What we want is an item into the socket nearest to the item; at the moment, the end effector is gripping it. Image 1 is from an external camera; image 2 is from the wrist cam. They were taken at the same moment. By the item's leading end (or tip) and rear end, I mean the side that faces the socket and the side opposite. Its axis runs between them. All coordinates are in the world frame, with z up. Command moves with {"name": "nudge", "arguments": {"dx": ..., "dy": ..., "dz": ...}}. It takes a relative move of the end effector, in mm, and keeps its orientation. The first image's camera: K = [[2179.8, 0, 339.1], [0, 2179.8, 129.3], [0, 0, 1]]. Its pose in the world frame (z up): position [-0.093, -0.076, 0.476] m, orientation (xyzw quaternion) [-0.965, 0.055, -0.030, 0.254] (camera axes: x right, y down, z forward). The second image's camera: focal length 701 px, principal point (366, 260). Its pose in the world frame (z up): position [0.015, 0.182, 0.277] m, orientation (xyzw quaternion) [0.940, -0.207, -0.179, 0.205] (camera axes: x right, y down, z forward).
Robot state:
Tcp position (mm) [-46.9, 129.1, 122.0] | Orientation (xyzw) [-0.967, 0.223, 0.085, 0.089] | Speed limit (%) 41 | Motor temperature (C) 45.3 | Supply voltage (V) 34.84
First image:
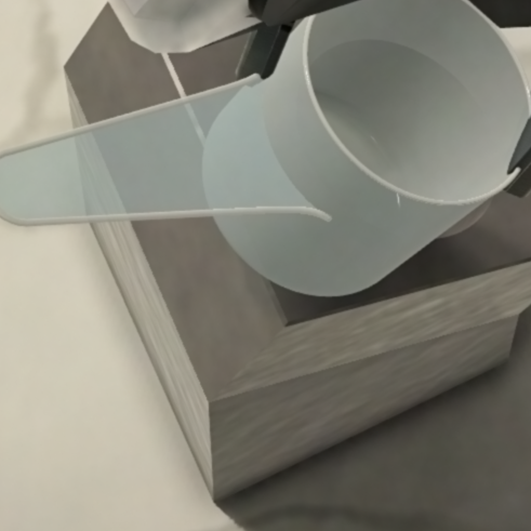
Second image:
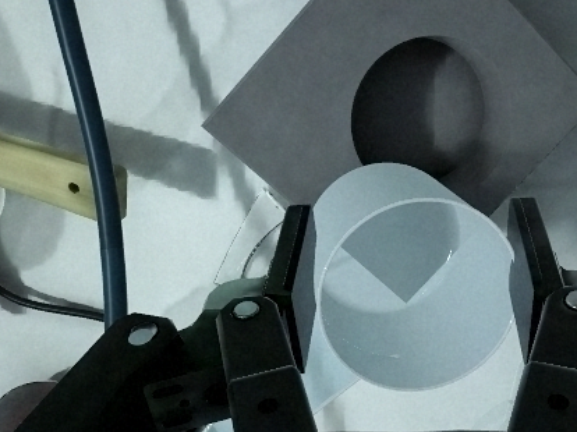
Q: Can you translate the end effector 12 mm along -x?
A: {"name": "nudge", "arguments": {"dx": -12.0, "dy": 0.0, "dz": 0.0}}
